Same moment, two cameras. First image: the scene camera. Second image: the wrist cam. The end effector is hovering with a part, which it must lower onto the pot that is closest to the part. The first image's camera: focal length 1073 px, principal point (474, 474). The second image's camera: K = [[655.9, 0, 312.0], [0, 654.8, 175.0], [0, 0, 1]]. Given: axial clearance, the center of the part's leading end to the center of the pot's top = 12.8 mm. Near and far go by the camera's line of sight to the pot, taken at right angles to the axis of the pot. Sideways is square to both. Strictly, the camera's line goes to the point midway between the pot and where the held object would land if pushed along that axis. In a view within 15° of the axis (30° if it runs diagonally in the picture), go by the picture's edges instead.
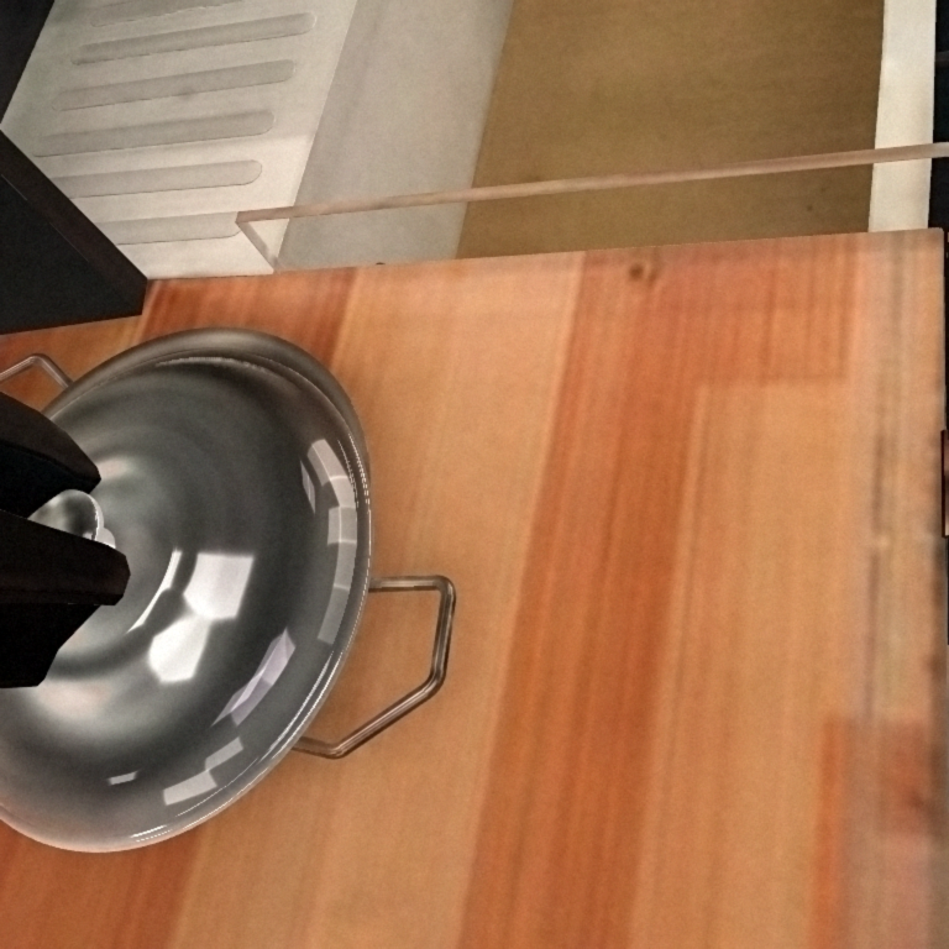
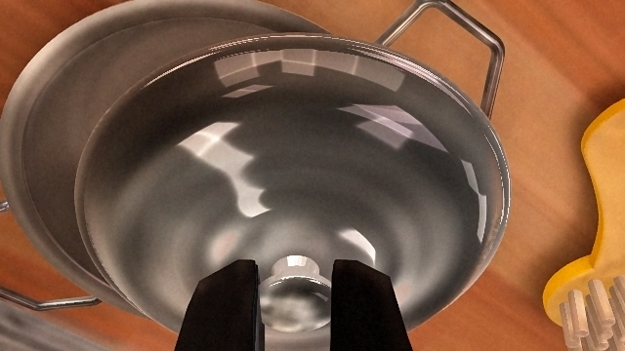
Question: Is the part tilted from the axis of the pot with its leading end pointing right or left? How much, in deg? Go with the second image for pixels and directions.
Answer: Left, 1°

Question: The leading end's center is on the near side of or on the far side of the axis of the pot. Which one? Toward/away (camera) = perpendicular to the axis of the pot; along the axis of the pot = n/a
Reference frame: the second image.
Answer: Near side

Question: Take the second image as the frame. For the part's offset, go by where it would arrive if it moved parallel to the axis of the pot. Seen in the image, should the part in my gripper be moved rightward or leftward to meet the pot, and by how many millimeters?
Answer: Leftward, 19.1 mm

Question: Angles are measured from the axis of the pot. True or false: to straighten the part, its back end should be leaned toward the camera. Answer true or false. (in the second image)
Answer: true

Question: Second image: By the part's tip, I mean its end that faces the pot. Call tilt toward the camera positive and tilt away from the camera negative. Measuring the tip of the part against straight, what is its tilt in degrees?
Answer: +3°
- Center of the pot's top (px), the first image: (148, 530)
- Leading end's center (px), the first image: (143, 579)
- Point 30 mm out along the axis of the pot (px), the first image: (48, 464)
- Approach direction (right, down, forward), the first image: [0.33, 0.42, 0.84]
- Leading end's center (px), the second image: (295, 224)
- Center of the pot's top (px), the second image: (211, 193)
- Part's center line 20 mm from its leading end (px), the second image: (297, 297)
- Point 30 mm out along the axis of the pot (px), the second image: (197, 287)
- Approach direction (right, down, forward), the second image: [-0.03, -0.59, 0.80]
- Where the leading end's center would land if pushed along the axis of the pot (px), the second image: (295, 188)
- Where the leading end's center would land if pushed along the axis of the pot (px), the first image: (183, 602)

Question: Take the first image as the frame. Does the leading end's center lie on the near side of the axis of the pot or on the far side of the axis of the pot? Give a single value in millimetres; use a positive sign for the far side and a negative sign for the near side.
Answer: -17.5
